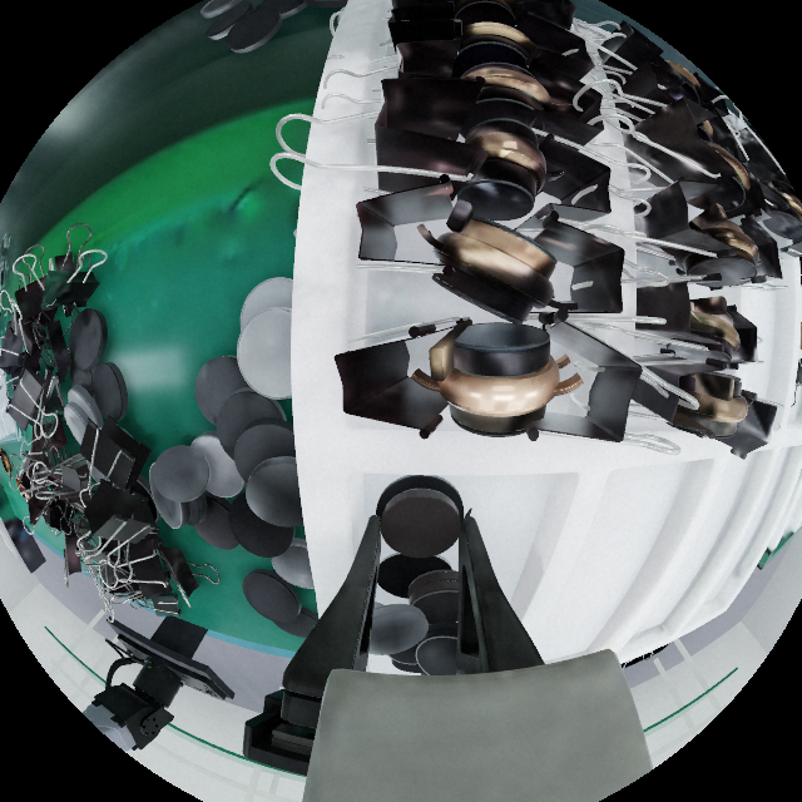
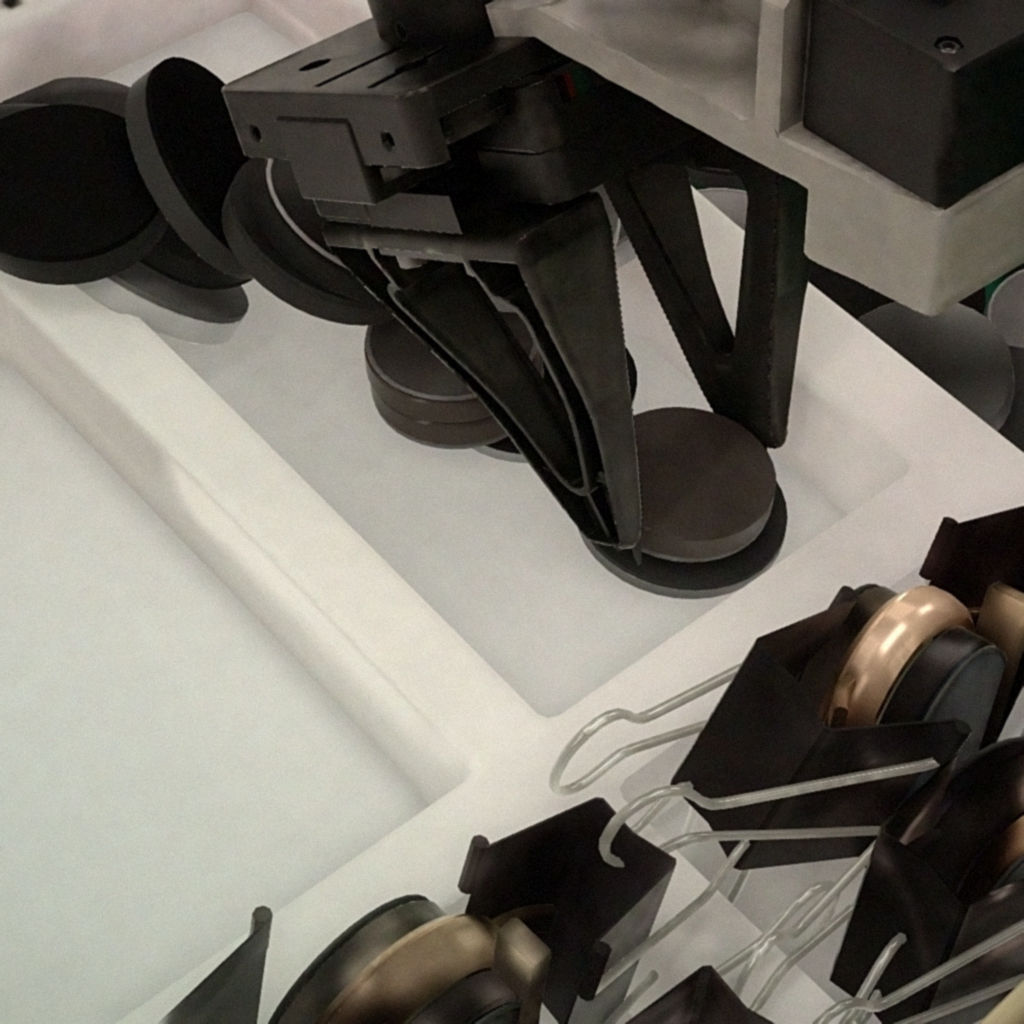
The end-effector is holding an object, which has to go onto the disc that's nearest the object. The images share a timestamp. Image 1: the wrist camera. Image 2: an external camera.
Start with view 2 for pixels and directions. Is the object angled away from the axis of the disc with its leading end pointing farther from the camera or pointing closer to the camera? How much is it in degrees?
closer, 1 deg
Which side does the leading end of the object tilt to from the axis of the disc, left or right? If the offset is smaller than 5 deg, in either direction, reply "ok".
ok
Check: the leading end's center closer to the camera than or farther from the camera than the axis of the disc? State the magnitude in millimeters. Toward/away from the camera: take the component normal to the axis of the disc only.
0 mm
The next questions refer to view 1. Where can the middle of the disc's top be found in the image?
x=420, y=516
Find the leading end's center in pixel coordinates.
x=420, y=520
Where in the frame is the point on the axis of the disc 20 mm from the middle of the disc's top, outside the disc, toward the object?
x=421, y=545
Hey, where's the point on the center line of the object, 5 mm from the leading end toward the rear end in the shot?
x=420, y=527
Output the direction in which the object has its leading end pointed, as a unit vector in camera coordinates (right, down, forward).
[0.05, -0.25, 0.97]
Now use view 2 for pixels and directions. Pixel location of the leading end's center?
x=682, y=495
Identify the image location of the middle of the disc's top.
x=681, y=504
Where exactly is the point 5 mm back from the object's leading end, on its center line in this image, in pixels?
x=685, y=478
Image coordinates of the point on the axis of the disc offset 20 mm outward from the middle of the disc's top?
x=692, y=434
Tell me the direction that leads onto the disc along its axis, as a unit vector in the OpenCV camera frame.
[-0.05, 0.65, 0.75]
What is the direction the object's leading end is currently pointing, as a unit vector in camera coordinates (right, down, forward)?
[-0.07, 0.66, 0.75]
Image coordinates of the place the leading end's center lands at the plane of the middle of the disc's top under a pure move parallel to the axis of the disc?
x=680, y=504
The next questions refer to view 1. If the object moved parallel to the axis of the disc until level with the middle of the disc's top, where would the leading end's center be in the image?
x=420, y=516
